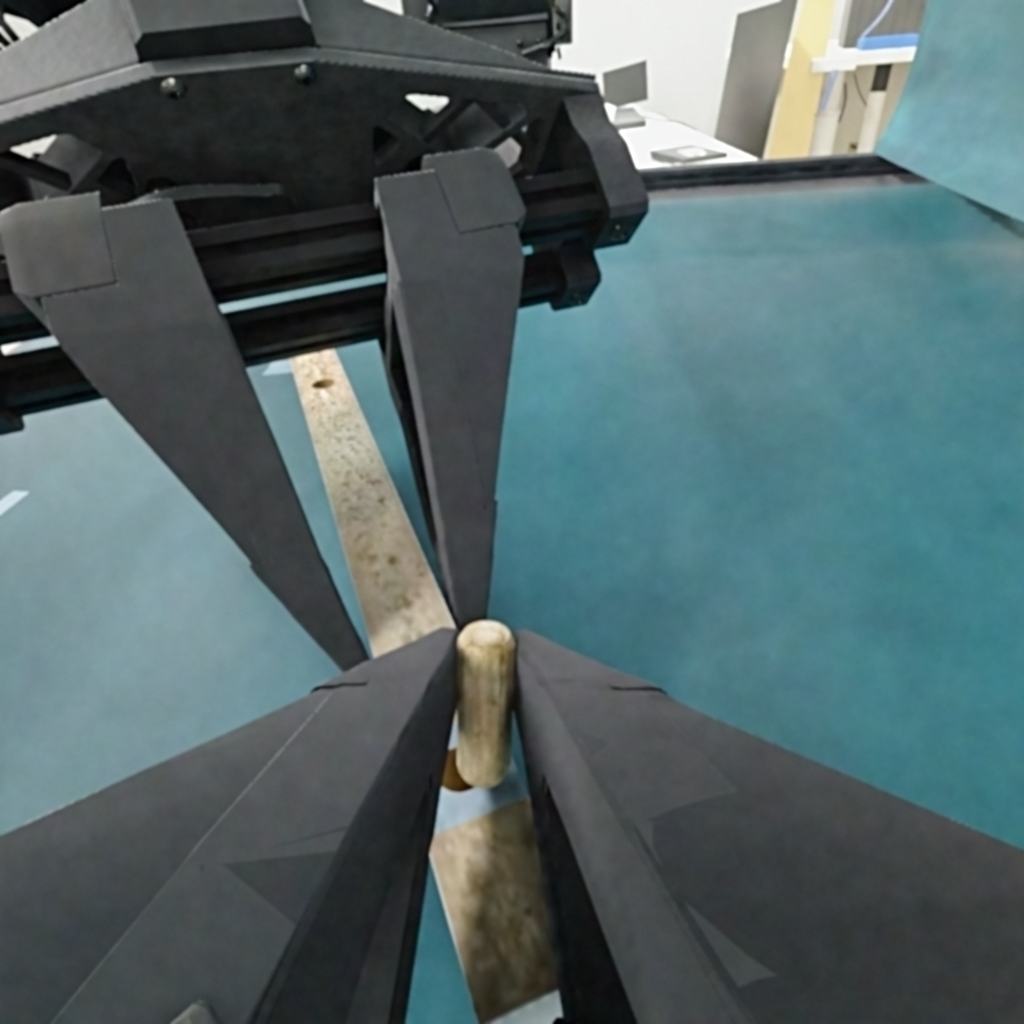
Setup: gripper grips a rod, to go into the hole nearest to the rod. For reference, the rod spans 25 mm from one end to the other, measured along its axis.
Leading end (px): [483, 771]
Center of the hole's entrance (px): [461, 768]
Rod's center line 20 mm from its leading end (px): [485, 663]
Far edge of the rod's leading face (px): [479, 752]
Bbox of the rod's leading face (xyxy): [457, 752, 510, 792]
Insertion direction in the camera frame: [0.07, 0.80, 0.59]
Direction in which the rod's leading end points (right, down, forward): [-0.03, 0.92, 0.40]
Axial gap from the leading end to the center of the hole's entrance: 2.9 mm
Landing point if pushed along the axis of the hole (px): [485, 782]
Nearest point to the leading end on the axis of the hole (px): [458, 758]

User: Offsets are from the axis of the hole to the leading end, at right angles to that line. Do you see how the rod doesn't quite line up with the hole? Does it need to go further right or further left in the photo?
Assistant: It needs to go further left.

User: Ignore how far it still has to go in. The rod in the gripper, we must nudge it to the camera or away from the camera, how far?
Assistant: Away from the camera, 3.3 mm.

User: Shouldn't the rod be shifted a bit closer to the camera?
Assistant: No

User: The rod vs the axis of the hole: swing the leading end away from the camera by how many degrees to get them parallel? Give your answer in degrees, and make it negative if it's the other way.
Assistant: +12

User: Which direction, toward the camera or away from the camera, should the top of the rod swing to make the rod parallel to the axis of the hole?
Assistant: Toward

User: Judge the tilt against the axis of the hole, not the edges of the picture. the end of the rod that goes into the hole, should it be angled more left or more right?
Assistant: right

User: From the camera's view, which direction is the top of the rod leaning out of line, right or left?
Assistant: Right
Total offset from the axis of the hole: 4.7 mm
